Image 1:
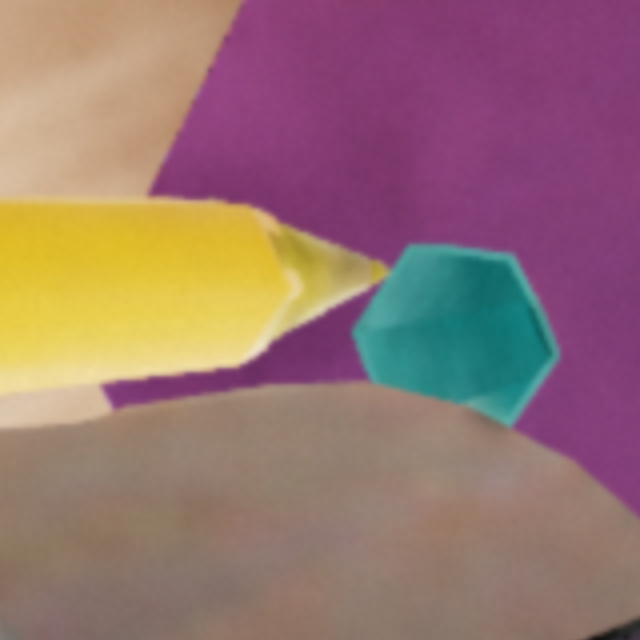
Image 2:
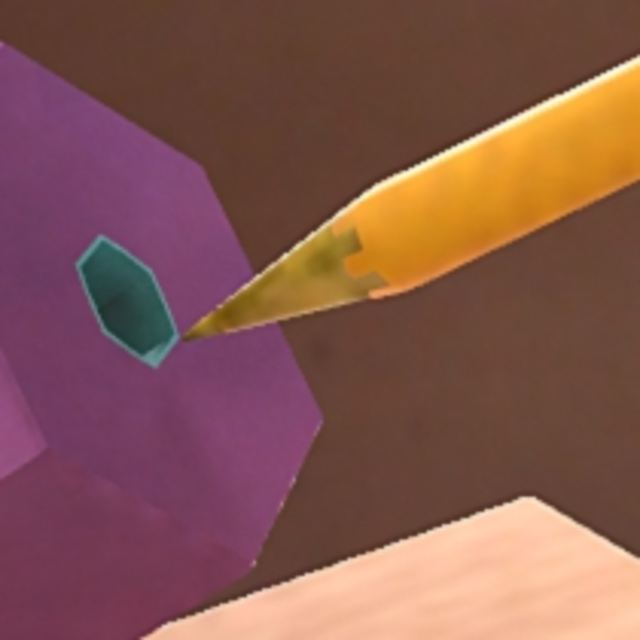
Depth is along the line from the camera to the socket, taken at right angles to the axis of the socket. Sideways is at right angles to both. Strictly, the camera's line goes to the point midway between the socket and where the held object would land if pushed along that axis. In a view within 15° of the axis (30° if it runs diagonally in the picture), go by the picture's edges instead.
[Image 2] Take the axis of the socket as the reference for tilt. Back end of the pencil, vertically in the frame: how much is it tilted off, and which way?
6.6°, down
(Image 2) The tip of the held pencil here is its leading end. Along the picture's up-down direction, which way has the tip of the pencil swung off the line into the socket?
Upward
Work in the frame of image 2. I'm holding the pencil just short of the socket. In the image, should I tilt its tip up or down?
Down
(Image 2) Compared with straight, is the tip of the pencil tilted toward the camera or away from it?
The tip is tilted 5.7° toward the camera.
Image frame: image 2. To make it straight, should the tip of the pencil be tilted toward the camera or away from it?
The tip should be tilted 5.7° away from the camera.
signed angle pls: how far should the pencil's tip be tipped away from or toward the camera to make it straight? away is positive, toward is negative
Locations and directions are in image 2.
+5.7°
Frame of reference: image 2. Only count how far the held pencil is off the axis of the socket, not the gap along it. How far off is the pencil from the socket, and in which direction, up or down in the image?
4.7 mm down
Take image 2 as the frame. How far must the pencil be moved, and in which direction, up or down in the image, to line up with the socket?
4.7 mm up
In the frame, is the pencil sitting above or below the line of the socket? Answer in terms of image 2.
Below
